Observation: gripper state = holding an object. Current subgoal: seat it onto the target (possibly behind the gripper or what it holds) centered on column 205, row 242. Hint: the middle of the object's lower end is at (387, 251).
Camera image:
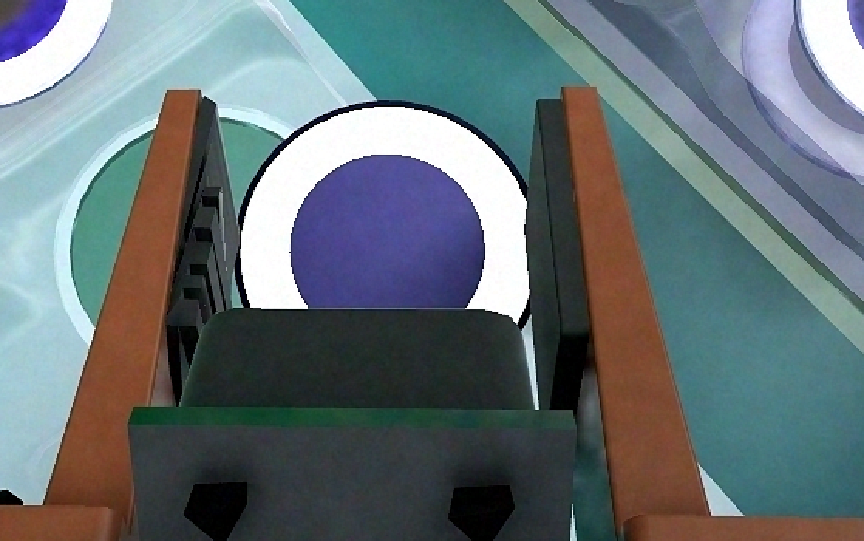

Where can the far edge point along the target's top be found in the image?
(190, 103)
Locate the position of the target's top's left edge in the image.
(52, 262)
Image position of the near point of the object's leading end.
(411, 405)
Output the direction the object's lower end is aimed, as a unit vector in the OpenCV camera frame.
[0.07, 0.21, 0.97]
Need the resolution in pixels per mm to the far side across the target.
6.2
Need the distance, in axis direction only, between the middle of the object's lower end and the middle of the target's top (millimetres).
14.8 mm
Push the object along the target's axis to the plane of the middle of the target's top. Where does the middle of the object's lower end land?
(384, 280)
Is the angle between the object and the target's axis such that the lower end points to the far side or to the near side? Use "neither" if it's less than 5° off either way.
far side
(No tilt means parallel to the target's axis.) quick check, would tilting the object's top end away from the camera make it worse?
no
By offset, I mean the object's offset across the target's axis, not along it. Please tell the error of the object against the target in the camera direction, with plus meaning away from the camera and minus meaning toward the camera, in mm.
-9.8 mm
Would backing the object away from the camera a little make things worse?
No
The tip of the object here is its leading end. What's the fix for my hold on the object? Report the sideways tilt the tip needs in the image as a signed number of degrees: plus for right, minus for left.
-4°
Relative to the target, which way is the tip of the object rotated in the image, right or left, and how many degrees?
Right, 4 degrees
